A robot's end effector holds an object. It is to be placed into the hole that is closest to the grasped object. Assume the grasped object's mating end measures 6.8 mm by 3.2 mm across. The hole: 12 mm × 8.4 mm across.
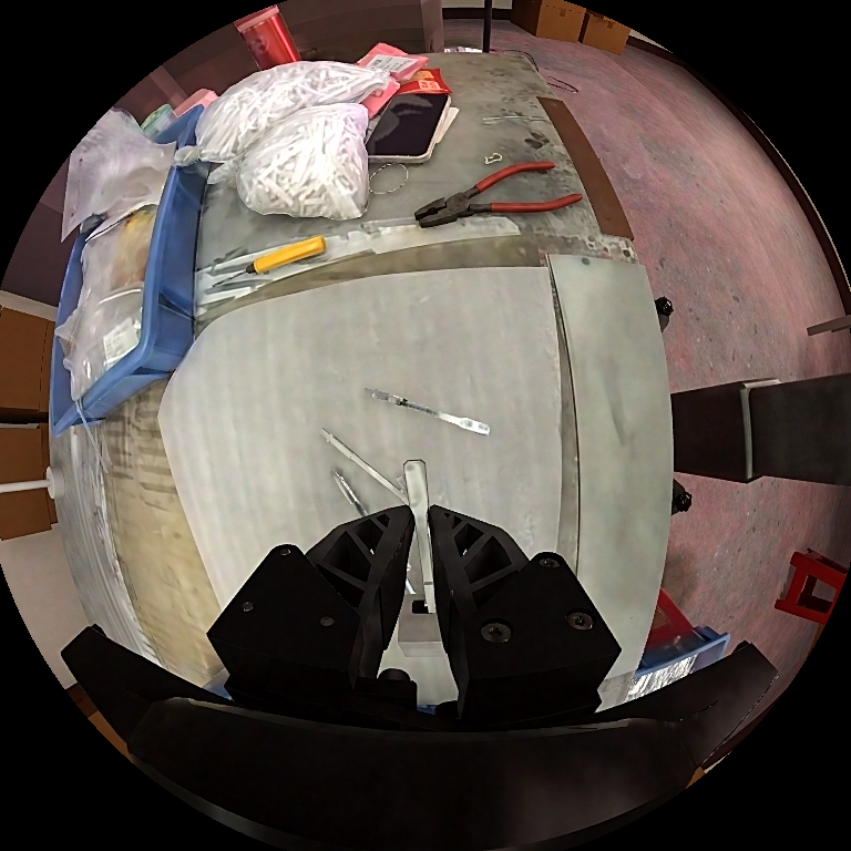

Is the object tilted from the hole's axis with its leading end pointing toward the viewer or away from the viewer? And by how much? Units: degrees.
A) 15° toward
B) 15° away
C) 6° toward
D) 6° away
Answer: C

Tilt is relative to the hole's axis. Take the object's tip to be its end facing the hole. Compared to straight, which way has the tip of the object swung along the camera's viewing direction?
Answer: Toward the camera

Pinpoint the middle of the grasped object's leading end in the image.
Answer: [432, 610]

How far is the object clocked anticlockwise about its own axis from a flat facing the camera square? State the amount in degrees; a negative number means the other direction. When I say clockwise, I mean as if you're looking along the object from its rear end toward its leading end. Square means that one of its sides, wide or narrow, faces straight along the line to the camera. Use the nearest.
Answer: -4

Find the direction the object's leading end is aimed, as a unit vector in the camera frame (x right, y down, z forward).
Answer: [0.07, 0.89, 0.46]

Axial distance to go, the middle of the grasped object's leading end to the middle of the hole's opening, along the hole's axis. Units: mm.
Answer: 6 mm

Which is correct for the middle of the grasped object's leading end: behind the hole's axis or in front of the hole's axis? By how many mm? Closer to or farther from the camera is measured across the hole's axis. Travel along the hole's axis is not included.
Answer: In front, 6 mm

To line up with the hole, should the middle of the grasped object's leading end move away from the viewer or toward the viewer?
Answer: Away

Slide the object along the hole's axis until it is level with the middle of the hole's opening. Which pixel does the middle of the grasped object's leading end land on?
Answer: [432, 614]

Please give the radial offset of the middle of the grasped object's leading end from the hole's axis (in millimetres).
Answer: 8 mm
